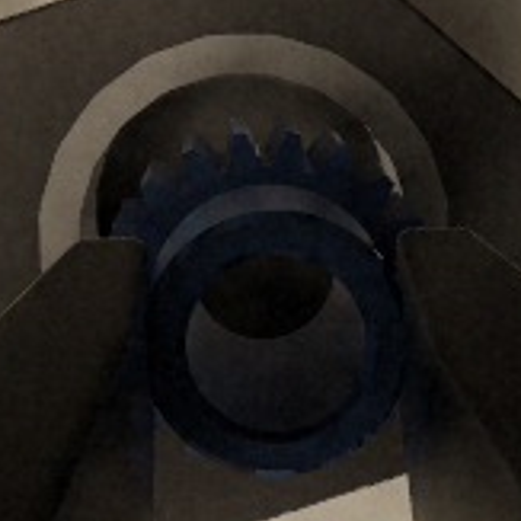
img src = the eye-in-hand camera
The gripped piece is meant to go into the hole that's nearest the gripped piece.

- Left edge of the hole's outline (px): [78, 238]
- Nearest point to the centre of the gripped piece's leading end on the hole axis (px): [244, 243]
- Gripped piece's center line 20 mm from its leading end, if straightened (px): [270, 344]

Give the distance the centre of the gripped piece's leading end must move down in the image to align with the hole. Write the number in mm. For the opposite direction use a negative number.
-1.9

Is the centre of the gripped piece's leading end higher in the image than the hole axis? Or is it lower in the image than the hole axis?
Lower
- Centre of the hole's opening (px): [244, 238]
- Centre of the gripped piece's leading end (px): [263, 269]
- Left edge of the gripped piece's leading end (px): [107, 269]
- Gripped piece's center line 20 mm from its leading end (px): [275, 343]
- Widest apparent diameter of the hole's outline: 332 px
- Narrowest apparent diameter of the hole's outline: 324 px
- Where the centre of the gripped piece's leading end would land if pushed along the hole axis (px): [262, 264]
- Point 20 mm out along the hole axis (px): [246, 305]
